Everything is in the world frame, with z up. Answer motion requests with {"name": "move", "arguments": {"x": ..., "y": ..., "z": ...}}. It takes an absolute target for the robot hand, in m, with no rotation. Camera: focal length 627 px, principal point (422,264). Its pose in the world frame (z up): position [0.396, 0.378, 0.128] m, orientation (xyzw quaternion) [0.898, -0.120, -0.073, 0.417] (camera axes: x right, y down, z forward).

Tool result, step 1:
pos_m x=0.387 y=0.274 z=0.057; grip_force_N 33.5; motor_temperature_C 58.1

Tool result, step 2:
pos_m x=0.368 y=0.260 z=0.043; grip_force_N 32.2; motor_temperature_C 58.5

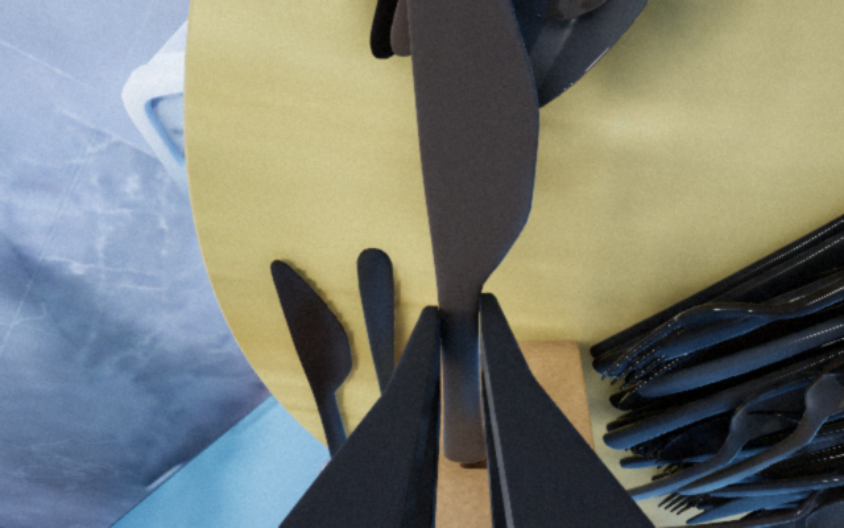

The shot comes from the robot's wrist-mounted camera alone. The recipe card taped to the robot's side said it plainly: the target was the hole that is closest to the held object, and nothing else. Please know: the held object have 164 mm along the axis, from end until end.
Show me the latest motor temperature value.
58.5 C
